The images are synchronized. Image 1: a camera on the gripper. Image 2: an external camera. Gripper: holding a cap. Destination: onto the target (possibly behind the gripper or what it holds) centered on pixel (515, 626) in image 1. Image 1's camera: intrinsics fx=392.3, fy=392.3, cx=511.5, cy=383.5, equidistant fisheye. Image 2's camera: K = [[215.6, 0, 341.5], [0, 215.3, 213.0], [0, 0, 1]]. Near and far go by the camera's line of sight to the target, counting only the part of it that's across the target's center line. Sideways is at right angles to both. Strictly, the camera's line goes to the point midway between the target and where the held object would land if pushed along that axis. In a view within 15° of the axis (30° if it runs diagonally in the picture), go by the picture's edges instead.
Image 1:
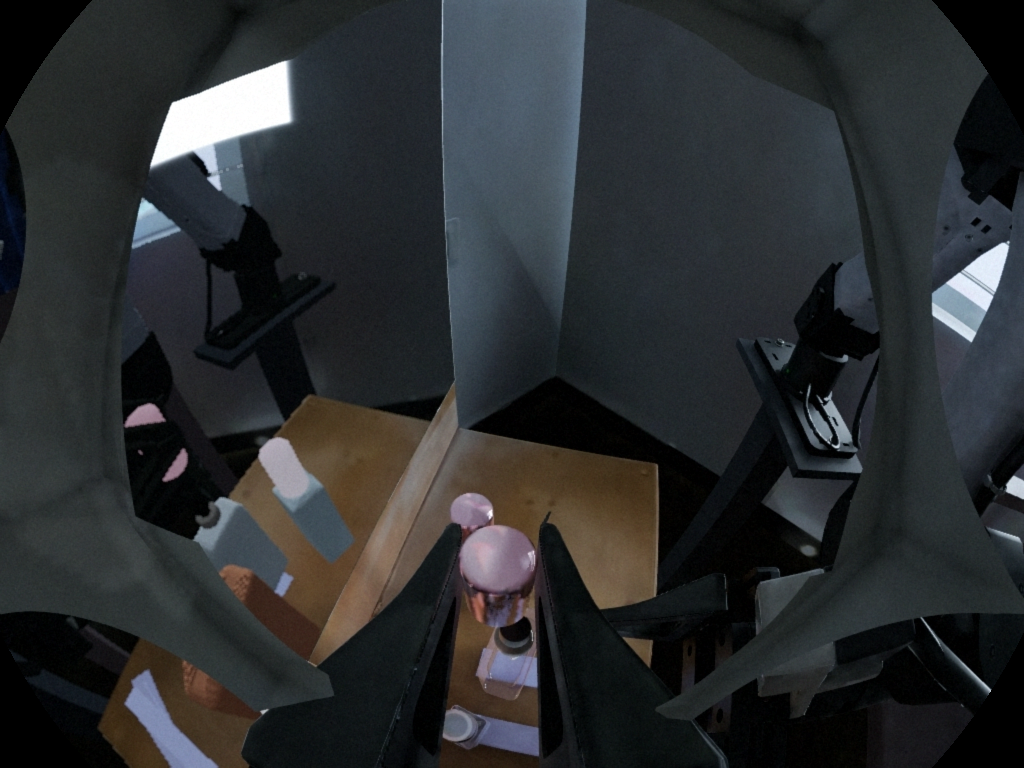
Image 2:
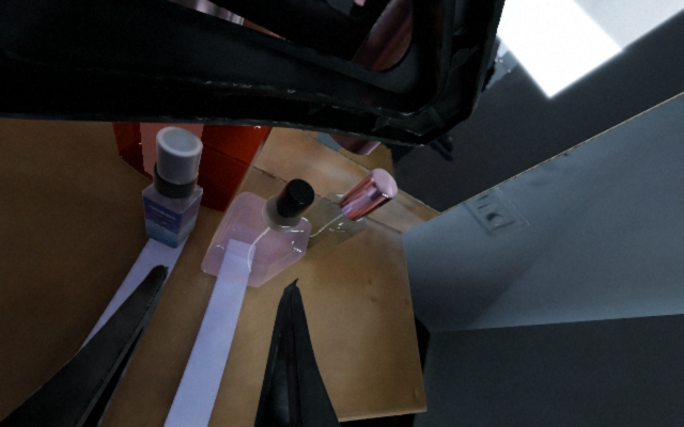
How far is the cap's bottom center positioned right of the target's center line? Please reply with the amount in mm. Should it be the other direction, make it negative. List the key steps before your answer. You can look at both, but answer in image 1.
Bottom at (498, 598), target at (515, 626)
Gap along the axis ≈ 26.2 mm
Pushed straight on, it lands at (498, 621)
Its miss has a component of 17.4 px left
Scale that way ≈ 2.83 px/mm
Offset = 17.4 / 2.83 = 6.1 mm
=> -6.1

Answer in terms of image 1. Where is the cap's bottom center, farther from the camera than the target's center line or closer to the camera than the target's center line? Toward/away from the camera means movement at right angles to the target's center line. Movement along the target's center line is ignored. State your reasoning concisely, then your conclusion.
Image 1: bottom at (498, 598), target at (515, 626)
Image 2: bottom at (347, 129), target at (301, 190)
Let g be the gap along the axis, d the offset away from image 1's camera, and s the offset to the right in image 1
s ≈ -6.1 mm
In image 1 it looks 8.2 mm out along the axis: 0.27 g + 0.96 d + 0.07 s = 8.2
In image 2 it looks 22.4 mm out along the axis: 0.69 g + 0.4 d - 0.61 s = 22.4
Solving: g = 26.1 mm, d = 1.6 mm
=> farther

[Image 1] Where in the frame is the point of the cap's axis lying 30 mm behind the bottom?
(498, 557)

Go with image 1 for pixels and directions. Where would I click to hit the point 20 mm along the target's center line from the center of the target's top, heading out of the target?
(517, 610)

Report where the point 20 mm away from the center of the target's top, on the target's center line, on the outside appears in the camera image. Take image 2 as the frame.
(332, 156)

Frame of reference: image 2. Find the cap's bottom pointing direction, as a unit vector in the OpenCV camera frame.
[-0.58, 0.44, 0.69]

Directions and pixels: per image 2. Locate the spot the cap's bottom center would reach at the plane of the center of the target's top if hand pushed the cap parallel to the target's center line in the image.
(305, 178)

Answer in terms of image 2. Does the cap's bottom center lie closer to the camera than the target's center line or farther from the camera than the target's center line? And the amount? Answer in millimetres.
farther, 6.1 mm

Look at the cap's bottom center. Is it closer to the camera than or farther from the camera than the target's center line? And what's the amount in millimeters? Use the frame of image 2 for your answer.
farther, 6.1 mm

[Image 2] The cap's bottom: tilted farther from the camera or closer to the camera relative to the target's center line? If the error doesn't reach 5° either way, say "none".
none
